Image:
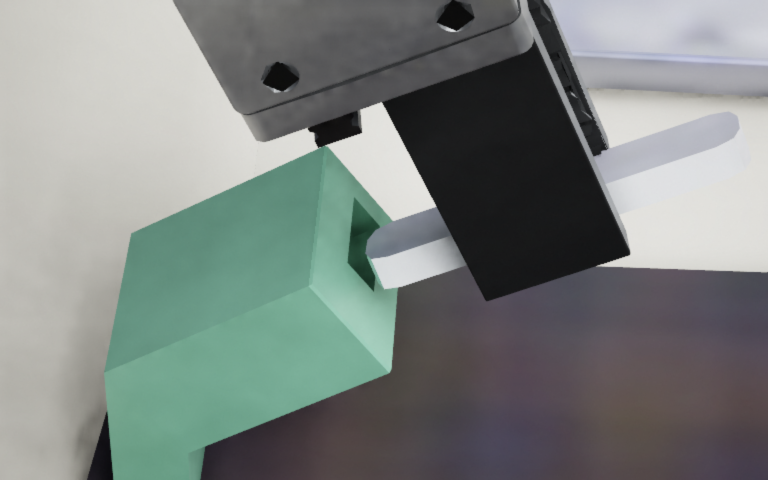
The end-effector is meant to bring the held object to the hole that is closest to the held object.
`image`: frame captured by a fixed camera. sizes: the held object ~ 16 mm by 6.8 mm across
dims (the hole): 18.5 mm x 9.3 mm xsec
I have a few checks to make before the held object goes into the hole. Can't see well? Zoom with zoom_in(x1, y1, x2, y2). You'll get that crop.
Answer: zoom_in(180, 90, 460, 370)
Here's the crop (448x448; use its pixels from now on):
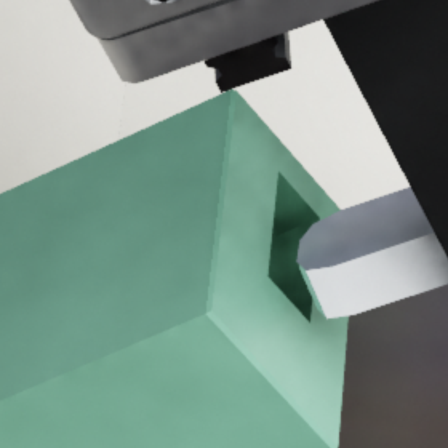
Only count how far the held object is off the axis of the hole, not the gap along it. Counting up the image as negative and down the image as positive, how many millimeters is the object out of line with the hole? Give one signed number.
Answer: +3.9 mm
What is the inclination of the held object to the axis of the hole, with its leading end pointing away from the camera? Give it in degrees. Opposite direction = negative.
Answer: -13
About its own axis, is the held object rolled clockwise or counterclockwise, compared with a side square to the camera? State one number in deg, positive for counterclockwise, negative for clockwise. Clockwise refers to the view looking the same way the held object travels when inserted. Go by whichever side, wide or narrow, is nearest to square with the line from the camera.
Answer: 23
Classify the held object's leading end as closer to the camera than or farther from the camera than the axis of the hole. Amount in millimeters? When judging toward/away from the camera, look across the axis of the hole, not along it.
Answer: closer, 5.4 mm
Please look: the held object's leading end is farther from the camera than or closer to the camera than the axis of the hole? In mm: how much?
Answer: closer, 5.4 mm
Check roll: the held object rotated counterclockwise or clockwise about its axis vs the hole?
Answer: clockwise
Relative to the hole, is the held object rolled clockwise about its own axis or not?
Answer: yes
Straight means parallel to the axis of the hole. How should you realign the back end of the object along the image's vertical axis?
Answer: Tilt it up
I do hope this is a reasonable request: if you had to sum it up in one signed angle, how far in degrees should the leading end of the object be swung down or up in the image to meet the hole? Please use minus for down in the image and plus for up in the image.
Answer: -4°
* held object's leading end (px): [308, 274]
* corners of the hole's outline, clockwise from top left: [278, 170], [319, 217], [310, 323], [267, 276]
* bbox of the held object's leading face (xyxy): [294, 227, 322, 322]
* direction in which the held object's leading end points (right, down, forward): [-0.93, 0.31, 0.21]
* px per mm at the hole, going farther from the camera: 3.5
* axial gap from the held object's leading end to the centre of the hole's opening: 2.8 mm
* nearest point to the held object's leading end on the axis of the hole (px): [313, 238]
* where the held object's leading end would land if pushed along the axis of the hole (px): [289, 282]
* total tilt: 13°
